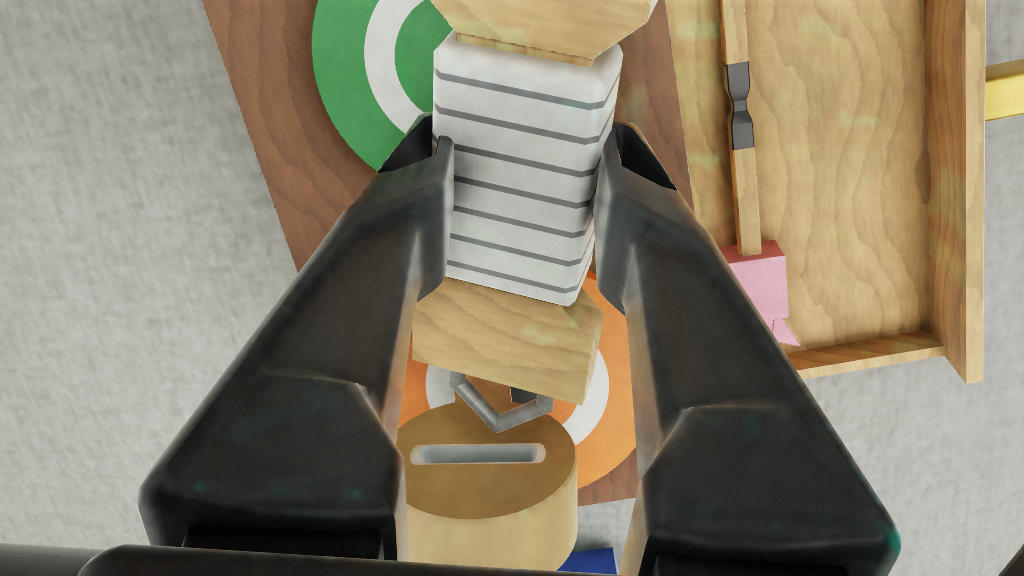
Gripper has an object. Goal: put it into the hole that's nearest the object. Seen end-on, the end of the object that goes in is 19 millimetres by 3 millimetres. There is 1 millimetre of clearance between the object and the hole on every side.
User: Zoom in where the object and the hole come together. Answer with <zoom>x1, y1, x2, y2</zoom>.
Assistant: <zoom>180, 0, 720, 540</zoom>
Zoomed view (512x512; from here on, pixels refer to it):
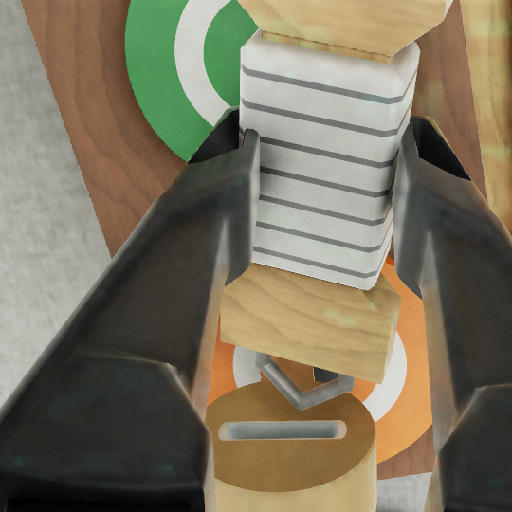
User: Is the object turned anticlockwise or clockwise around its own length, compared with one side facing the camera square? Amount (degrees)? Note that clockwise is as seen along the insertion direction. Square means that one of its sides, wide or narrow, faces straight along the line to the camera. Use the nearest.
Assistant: Clockwise, 14 degrees
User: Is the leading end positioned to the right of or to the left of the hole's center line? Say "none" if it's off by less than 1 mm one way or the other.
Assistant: Right
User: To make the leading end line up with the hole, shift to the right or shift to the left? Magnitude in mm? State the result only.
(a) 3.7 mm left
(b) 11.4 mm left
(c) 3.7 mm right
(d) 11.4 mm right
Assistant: a
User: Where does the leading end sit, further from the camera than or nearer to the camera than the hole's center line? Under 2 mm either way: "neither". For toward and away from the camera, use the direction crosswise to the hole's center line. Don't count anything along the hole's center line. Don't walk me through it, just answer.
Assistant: Further
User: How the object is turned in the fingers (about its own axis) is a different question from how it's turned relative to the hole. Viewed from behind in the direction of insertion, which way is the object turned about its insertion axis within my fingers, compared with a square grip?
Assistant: Clockwise
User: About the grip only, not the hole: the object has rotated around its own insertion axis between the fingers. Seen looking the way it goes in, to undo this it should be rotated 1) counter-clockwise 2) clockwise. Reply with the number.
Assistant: 1
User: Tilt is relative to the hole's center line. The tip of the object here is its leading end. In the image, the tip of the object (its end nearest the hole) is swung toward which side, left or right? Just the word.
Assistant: left
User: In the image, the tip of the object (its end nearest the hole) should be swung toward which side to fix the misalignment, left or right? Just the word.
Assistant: right
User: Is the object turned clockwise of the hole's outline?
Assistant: Yes.
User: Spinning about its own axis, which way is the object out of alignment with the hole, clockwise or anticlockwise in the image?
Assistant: It's out clockwise.
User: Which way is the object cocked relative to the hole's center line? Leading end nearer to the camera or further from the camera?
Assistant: Further
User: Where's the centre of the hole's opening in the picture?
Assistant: (282, 430)
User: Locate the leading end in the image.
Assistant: (300, 407)
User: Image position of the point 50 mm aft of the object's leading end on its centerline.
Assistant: (319, 188)
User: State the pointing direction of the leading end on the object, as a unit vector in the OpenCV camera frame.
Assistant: [-0.07, 0.77, 0.63]
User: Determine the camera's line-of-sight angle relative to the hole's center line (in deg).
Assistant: 53 degrees
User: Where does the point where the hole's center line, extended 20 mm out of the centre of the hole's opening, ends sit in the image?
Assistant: (276, 338)
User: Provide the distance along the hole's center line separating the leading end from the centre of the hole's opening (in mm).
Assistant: 2.3 mm
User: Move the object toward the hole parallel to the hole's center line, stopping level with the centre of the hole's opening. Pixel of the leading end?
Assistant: (301, 417)
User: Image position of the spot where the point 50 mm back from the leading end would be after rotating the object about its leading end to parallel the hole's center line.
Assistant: (287, 157)
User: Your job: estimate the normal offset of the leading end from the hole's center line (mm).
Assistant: 5.3 mm
